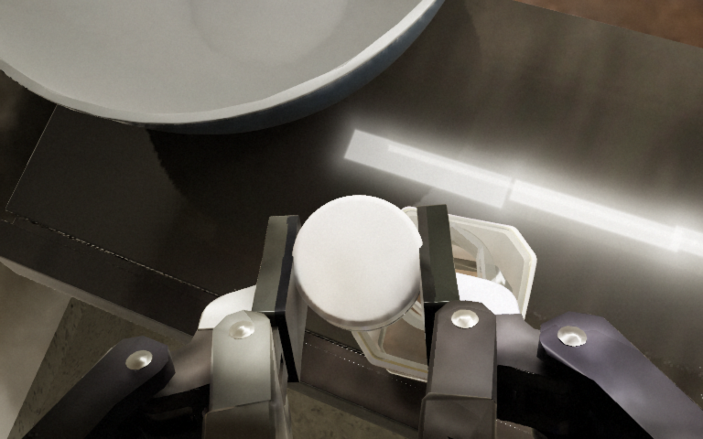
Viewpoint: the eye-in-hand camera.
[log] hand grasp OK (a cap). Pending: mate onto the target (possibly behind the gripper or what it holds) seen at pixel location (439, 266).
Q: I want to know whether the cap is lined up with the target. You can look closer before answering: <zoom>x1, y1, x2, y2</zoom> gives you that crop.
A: <zoom>210, 69, 580, 439</zoom>
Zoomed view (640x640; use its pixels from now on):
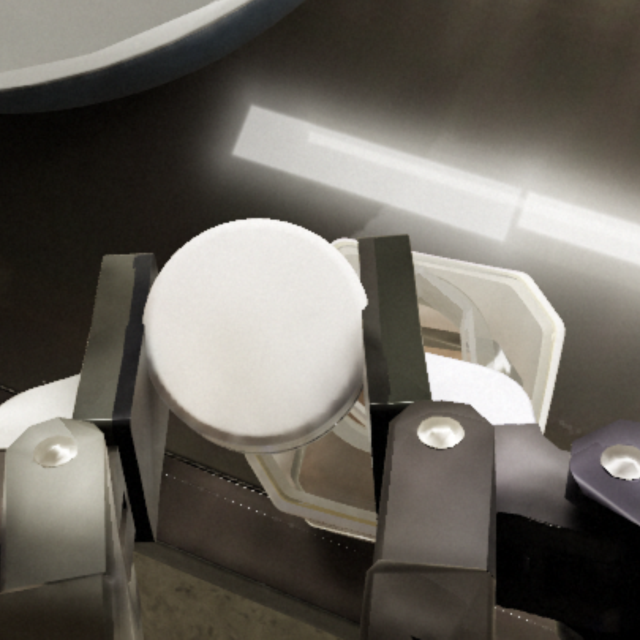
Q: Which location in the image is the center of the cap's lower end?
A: (264, 347)
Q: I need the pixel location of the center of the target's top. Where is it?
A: (396, 342)
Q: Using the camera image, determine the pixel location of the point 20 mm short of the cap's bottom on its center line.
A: (255, 333)
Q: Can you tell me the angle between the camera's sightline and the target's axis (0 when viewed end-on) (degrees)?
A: 10°
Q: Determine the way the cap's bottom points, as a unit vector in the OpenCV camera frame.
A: [0.08, 0.16, 0.98]
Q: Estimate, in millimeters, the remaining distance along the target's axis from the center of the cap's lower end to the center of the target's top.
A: Hard to tell when looking along the axis: roughly 11 to 30 mm. A look from the side would settle it.
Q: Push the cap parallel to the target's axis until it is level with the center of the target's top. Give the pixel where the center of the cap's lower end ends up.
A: (276, 362)
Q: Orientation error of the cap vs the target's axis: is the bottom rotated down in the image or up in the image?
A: Up
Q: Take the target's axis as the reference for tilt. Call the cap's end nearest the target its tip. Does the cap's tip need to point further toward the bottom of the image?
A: Yes
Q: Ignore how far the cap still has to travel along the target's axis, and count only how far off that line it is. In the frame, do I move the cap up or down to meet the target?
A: up
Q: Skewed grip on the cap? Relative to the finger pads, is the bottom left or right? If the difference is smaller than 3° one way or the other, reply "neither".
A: neither
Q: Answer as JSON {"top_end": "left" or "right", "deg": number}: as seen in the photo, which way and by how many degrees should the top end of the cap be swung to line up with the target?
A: {"top_end": "left", "deg": 4}
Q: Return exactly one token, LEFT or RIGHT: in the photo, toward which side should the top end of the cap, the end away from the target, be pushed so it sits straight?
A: LEFT
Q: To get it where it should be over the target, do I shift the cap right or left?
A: right
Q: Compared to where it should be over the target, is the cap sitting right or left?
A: left
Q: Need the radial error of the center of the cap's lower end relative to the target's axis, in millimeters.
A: 19.3 mm
